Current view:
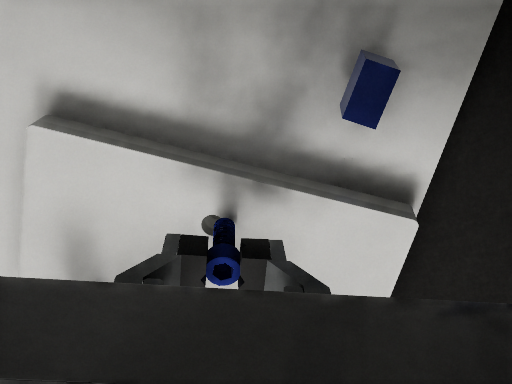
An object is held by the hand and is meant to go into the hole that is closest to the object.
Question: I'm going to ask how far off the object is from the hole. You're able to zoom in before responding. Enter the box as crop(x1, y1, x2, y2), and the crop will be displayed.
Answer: crop(170, 180, 270, 280)
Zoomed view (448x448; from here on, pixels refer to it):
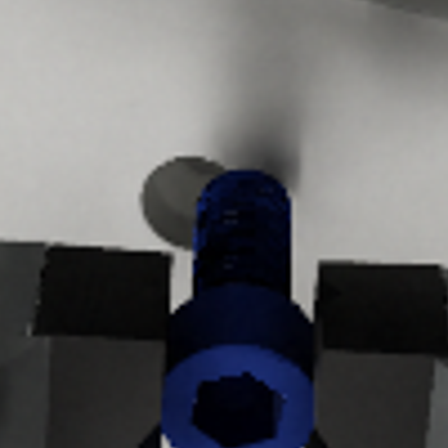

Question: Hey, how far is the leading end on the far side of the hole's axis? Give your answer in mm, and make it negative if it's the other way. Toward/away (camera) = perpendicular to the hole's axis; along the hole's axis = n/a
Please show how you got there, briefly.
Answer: Leading end at [243, 204], hole at [192, 204]
Gap along the axis ≈ 2.5 mm
Pushed straight in, it lands at [248, 191]
Its miss has a component of 29.2 px to the near side
Scale that way ≈ 10.16 px/mm
Offset = 29.2 / 10.16 = 2.9 mm
Answer: -2.9

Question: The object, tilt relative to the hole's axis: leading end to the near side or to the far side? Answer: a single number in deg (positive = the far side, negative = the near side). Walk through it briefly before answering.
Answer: If it were straight, the object would be seen about 29° from end-on
It's seen about 33° from end-on
Its rear end leans 33 - 29 = 4° to the far side, so its leading end points to the near side
Answer: -4

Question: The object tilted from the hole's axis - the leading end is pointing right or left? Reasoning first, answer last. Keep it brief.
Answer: Leading end at [243, 204]
20 mm back along its center line: [239, 345]
If it were straight, that would be at [207, 323]
The difference has a component of 37.4 px right
At about 12.81 px/mm, that's 37.4 / 12.81 = 2.9 mm
Its rear end leans asin(2.9 / 20) = 8° that way, so its leading end points left
Answer: Left

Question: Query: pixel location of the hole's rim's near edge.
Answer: [206, 160]

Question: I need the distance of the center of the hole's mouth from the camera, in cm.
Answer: 21.4 cm

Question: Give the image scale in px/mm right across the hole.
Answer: 11.6
